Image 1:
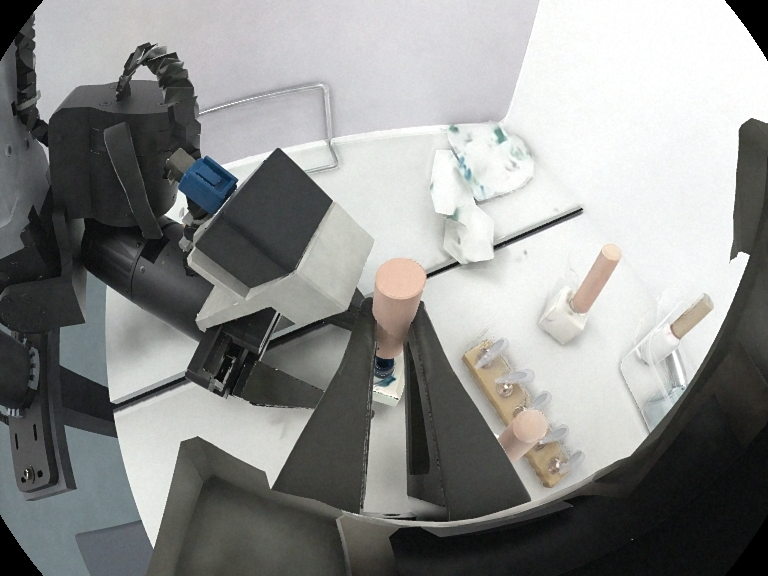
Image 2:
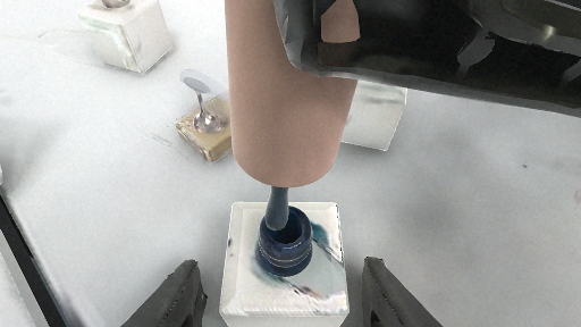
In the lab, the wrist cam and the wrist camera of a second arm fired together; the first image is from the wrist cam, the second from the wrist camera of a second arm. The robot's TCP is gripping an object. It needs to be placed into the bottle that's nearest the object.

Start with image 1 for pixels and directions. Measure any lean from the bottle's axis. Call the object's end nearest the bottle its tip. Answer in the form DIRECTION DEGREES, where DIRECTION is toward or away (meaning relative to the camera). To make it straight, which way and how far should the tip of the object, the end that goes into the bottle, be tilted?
toward 4

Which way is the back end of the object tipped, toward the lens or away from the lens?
Toward the lens

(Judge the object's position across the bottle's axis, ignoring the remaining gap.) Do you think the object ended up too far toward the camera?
No
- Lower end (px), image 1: [384, 355]
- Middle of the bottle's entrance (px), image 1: [383, 360]
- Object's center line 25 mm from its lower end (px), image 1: [387, 342]
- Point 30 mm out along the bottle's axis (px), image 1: [387, 340]
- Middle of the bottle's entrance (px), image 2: [285, 226]
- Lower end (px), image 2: [275, 223]
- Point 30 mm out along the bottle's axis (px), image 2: [287, 130]
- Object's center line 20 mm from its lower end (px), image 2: [282, 165]
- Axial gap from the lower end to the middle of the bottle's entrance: 2.0 mm
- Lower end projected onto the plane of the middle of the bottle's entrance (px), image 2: [275, 227]
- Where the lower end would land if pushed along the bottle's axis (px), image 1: [384, 356]

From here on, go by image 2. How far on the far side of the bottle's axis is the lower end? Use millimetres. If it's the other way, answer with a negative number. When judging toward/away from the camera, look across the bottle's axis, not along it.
-0.4

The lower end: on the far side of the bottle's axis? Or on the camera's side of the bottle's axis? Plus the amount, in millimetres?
0.4 mm to the camera's side
